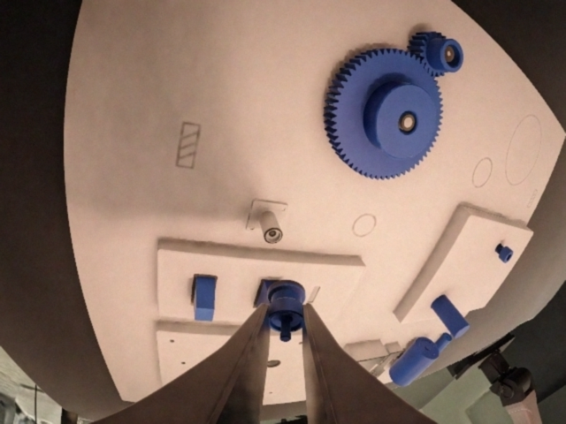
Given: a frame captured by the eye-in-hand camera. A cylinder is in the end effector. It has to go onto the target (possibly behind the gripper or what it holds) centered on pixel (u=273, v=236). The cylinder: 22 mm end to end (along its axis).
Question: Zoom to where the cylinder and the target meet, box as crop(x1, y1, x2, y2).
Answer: crop(200, 190, 370, 360)
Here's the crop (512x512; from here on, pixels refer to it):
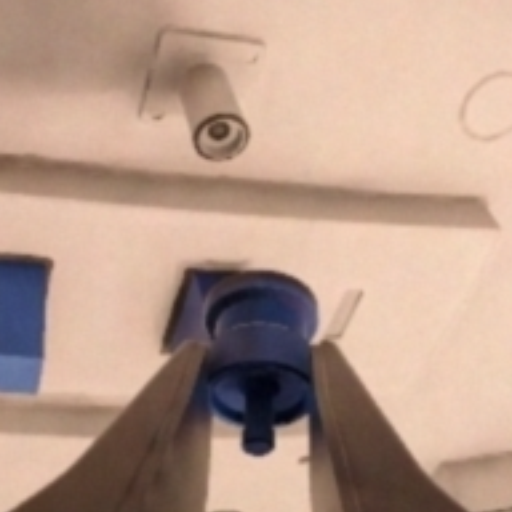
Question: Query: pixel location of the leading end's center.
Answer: (261, 307)
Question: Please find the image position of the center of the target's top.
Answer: (222, 139)
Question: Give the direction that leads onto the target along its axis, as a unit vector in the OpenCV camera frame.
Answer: [-0.23, -0.49, 0.84]
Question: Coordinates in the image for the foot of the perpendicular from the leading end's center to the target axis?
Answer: (262, 253)
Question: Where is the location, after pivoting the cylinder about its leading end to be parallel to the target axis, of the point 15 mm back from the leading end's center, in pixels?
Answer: (291, 396)
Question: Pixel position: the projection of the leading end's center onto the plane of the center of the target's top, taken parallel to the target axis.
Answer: (222, 191)
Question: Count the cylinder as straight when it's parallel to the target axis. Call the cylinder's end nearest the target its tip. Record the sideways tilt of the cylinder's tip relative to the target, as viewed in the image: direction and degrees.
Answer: Right, 14.1°
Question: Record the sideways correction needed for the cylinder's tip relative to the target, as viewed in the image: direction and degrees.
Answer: Left, 14.1°
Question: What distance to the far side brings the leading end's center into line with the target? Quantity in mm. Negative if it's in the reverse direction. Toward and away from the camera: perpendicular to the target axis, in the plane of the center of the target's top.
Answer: -9.5
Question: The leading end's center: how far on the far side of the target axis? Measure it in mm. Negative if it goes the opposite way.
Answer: +9.5
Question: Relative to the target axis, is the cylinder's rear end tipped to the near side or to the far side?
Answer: Near side
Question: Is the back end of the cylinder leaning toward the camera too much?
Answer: Yes
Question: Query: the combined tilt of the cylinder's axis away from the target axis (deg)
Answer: 14.7
